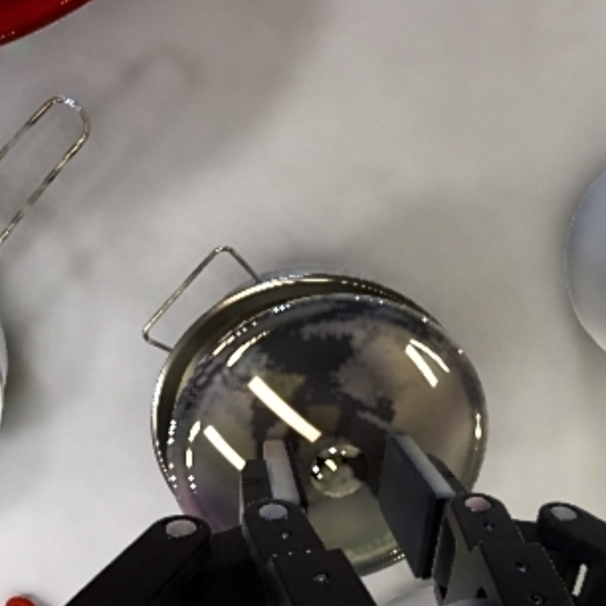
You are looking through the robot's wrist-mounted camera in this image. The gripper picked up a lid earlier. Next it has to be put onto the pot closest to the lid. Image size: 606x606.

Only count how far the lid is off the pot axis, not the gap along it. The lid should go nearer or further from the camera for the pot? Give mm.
Further, 1 mm.
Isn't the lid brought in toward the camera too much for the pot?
Yes
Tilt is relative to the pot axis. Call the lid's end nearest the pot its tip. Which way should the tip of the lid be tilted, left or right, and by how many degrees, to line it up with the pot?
Right, 6 degrees
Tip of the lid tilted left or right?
Left
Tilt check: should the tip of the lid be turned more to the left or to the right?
right
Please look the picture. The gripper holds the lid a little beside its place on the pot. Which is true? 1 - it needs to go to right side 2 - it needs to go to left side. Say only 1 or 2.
2
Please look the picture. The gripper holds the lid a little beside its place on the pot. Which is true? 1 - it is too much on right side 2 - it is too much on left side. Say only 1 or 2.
1
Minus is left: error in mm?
4 mm
